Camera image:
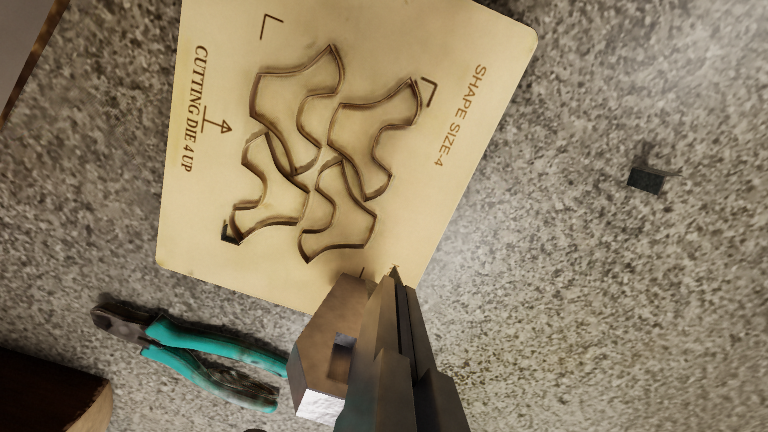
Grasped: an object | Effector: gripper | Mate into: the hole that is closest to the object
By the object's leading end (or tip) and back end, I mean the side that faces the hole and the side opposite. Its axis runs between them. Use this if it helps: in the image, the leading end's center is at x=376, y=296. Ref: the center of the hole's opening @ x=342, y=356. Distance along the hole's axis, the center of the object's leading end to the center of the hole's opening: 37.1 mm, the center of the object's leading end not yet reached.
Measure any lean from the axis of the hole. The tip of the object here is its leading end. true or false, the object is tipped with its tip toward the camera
true

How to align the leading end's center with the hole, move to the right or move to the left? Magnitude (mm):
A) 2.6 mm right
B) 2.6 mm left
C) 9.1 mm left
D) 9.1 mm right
B

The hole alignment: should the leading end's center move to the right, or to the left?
Left

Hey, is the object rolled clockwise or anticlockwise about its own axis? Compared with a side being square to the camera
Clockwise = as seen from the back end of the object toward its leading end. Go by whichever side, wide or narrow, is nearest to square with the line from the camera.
Anticlockwise

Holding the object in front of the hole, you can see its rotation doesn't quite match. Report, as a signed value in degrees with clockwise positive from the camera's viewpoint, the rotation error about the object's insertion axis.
-5 degrees

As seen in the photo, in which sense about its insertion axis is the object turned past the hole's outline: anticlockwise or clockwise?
anticlockwise

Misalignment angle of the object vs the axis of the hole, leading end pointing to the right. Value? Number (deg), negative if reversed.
-5
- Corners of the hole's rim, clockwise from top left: x=336, y=331, x=357, y=338, x=350, y=385, x=324, y=377
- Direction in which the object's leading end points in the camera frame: [-0.49, 0.86, 0.15]
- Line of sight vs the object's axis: 68°
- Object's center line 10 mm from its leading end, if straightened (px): x=385, y=277
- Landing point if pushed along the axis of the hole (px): x=347, y=359
